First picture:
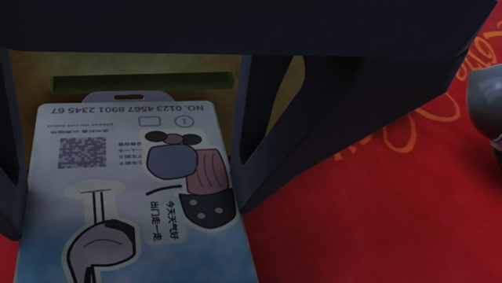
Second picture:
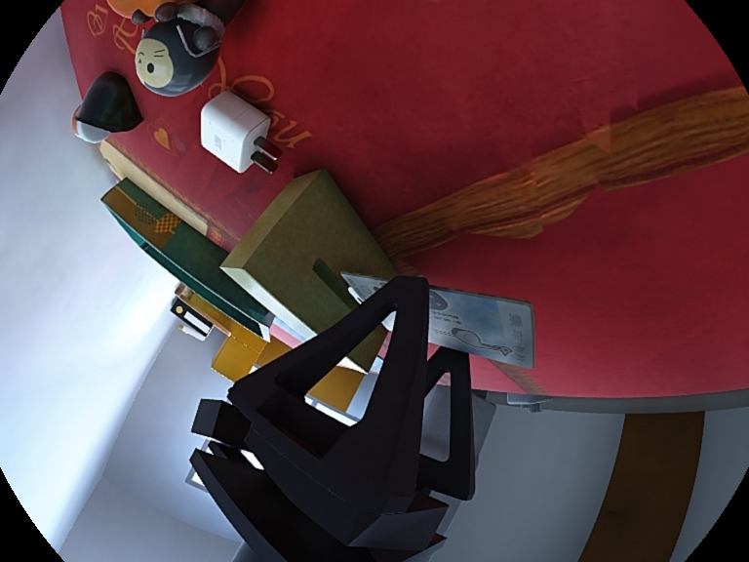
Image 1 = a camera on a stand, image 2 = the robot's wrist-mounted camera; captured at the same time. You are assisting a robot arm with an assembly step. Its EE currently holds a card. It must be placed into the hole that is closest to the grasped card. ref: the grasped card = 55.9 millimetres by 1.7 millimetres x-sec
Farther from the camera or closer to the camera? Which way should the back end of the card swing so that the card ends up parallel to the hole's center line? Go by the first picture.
Farther
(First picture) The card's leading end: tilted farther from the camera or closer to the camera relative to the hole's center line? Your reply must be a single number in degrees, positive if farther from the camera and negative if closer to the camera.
+4
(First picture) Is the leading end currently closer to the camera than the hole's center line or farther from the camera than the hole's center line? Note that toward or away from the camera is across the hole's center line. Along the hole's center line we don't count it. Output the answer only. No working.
Farther
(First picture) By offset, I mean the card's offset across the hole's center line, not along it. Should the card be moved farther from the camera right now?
No
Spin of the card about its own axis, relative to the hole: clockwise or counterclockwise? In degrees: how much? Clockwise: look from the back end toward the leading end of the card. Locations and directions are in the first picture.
1° clockwise
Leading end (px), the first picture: (128, 91)
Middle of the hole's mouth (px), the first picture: (146, 82)
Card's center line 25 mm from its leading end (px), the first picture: (131, 140)
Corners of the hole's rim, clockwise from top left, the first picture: (47, 76), (236, 71), (233, 88), (50, 94)
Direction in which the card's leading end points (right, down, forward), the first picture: [-0.20, -0.66, 0.72]
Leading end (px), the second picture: (358, 301)
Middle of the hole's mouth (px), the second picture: (348, 298)
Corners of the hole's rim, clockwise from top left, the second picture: (319, 256), (378, 321), (373, 332), (311, 268)
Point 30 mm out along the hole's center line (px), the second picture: (393, 305)
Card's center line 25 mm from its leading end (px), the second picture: (393, 309)
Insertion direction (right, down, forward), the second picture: [-0.77, -0.07, 0.64]
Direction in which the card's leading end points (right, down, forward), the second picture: [-0.74, -0.13, 0.66]
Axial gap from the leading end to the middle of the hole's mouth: 1.1 mm
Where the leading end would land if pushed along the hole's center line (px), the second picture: (356, 300)
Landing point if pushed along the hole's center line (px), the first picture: (128, 89)
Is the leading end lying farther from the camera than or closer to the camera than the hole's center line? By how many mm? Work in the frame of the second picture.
6.5 mm farther
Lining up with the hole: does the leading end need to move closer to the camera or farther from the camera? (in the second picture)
Closer
